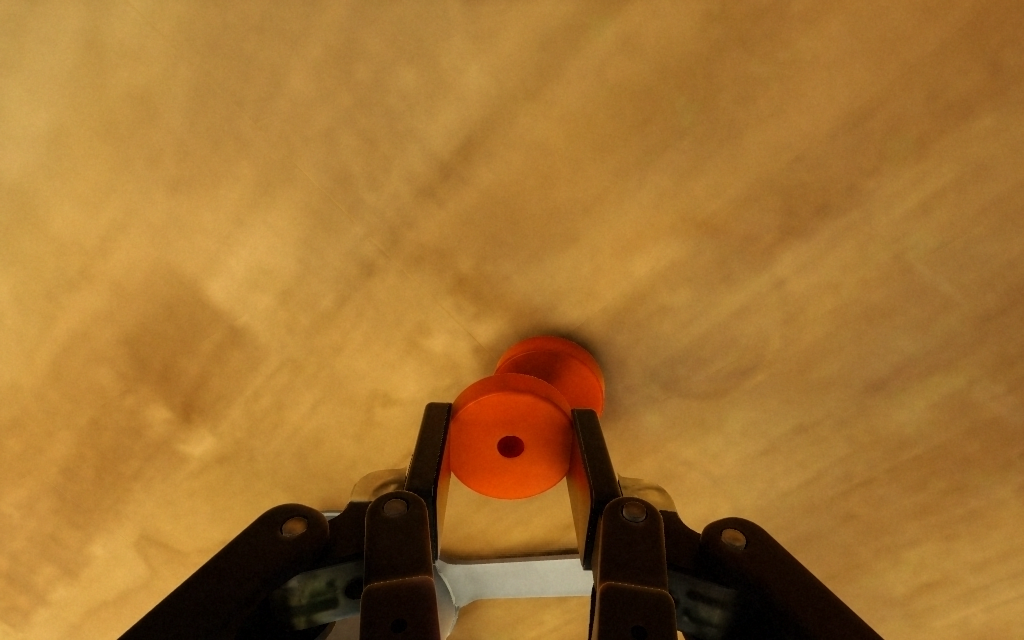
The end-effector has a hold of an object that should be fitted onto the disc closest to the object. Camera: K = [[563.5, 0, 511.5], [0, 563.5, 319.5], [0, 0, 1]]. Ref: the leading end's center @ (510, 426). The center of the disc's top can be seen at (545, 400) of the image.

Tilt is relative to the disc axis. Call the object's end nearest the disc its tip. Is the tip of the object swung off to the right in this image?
No.
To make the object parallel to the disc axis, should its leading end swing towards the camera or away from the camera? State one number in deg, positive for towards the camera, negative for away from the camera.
2.2
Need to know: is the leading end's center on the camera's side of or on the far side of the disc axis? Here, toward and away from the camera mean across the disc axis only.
Camera's side
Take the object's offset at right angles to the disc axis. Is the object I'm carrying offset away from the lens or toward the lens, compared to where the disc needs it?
It's offset toward the lens.
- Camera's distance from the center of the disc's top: 17.9 cm
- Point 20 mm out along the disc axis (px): (537, 439)
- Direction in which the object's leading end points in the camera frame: [-0.01, -0.42, 0.91]
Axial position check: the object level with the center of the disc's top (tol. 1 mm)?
No
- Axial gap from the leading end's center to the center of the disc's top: 18.6 mm
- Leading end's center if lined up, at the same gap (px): (538, 436)
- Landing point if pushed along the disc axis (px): (520, 391)
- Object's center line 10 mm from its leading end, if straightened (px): (504, 448)
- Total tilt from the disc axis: 9.9 degrees
